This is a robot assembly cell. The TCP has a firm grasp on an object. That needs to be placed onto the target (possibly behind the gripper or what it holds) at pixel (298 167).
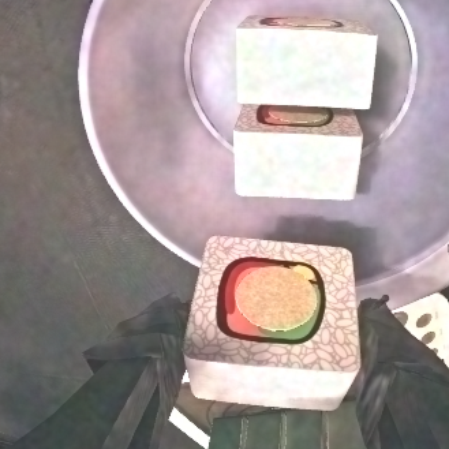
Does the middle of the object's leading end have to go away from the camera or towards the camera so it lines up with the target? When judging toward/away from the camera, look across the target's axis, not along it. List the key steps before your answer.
Leading end at (282, 203), target at (298, 167)
Gap along the axis ≈ 6.4 mm
Pushed straight on, it lands at (282, 192)
Its miss has a component of 25.1 px away from the camera
Scale that way ≈ 2.94 px/mm
Offset = 25.1 / 2.94 = 8.5 mm
=> towards
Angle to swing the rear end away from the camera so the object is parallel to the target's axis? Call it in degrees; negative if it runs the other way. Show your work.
If it were straight, the object would be seen about 32° from end-on
It's seen about 39° from end-on
Its rear end leans 39 - 32 = 7° away from the camera, so its leading end points towards the camera
=> -7
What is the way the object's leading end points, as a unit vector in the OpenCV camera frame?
[0.07, -0.67, 0.74]
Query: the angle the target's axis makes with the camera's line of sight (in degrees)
27°
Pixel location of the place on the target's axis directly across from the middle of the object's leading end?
(298, 177)
